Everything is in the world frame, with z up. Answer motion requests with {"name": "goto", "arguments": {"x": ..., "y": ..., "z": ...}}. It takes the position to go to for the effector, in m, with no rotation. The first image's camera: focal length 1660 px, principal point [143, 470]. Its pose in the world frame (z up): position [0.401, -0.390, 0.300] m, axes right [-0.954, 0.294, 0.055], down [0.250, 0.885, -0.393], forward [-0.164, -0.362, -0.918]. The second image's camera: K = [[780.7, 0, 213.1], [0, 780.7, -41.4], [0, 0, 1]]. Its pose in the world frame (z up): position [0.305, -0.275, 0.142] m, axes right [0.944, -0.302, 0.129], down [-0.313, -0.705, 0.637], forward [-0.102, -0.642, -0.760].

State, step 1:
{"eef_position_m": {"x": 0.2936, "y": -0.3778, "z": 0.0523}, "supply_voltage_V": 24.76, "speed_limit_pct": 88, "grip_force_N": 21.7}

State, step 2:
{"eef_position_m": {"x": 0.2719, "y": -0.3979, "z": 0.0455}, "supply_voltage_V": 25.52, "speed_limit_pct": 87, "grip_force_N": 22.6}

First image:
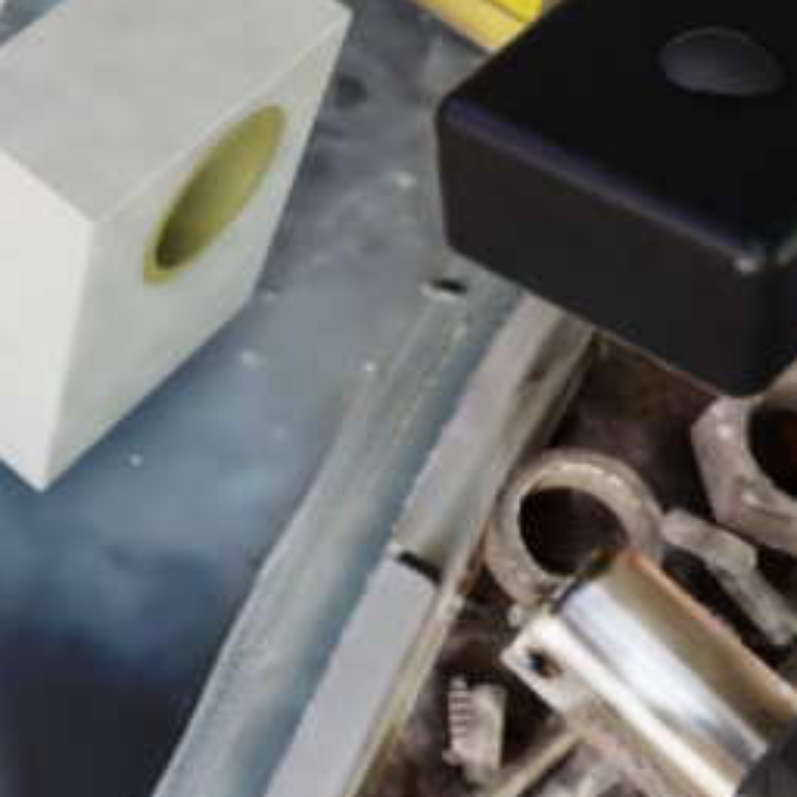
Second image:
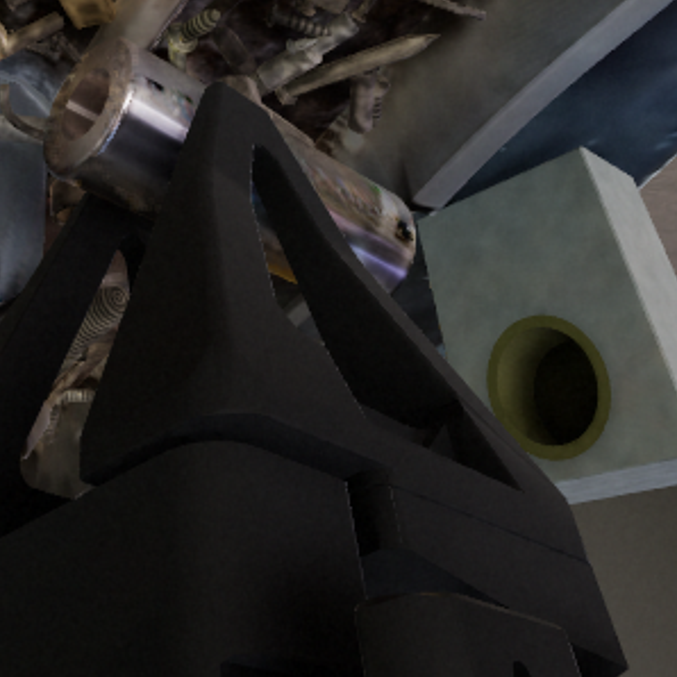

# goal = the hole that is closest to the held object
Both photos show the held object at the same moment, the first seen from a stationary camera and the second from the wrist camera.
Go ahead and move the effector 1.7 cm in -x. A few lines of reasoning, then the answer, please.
Now at {"x": 0.2719, "y": -0.3979, "z": 0.0455}
Move by {"x": -0.0170, "y": 0.0000, "z": 0.0000}
x: 0.2719 - 0.0170 = 0.2549
y: -0.3979 + 0.0000 = -0.3979
z: 0.0455 + 0.0000 = 0.0455
Answer: {"name": "goto", "arguments": {"x": 0.2549, "y": -0.3979, "z": 0.0455}}

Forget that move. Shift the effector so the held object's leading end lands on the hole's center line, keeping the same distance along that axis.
{"name": "goto", "arguments": {"x": 0.2614, "y": -0.4044, "z": 0.0574}}
